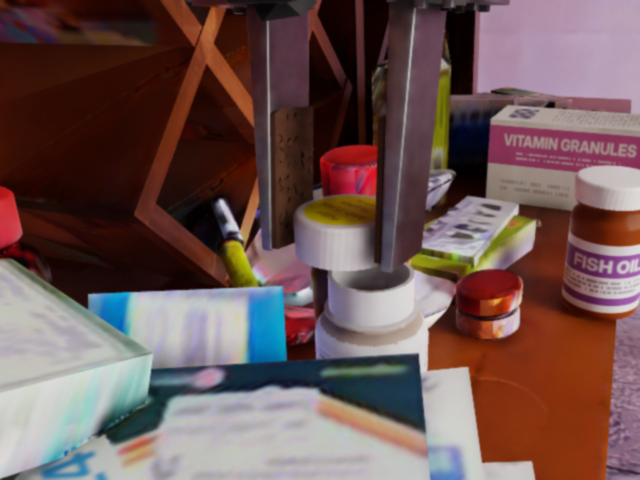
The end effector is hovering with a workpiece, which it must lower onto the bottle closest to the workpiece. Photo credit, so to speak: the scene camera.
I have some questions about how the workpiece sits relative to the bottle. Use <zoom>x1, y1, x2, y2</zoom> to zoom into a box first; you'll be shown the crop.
<zoom>210, 140, 450, 380</zoom>
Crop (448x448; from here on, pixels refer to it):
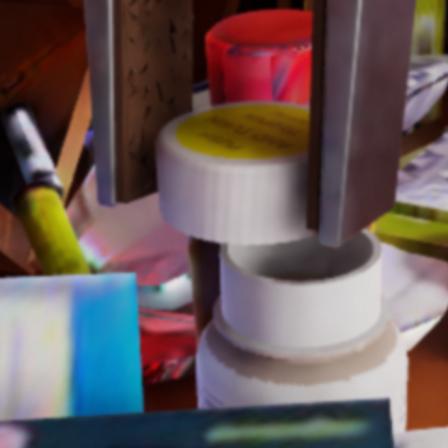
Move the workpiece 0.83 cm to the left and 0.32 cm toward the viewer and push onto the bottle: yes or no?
No. That move goes the wrong way. Shift the workpiece 0.83 cm to the right and 0.32 cm toward the viewer. Then slide it straight on.
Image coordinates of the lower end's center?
(256, 203)
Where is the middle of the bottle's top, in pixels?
(300, 247)
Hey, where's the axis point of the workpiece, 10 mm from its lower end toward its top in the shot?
(254, 155)
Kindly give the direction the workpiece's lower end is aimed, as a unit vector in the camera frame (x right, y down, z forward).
[0.04, 0.92, 0.38]
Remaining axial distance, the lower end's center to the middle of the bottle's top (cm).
0.79 cm
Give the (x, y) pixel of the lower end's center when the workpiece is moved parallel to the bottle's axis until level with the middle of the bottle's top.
(257, 240)
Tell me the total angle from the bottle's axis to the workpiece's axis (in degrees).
1
